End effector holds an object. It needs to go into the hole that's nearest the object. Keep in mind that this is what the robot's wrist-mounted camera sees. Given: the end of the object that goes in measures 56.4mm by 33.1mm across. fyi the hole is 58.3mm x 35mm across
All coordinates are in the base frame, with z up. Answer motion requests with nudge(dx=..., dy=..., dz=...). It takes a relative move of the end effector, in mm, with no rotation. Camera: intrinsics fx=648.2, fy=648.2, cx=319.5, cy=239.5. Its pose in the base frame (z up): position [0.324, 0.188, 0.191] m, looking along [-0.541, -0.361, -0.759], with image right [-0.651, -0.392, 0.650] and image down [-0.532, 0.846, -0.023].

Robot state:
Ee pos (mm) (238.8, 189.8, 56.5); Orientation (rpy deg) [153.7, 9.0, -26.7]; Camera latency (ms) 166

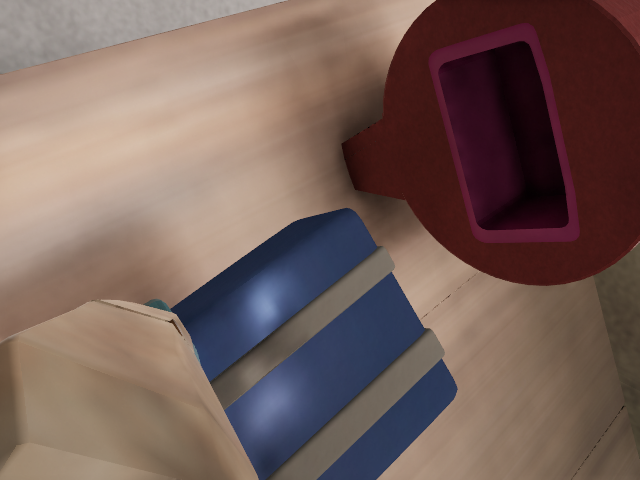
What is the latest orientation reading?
[153.7, 9.0, -26.7]
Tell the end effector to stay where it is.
nudge(dx=0.0, dy=0.0, dz=0.0)
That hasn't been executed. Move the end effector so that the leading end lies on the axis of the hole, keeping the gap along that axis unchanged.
nudge(dx=18.1, dy=-13.1, dz=1.8)
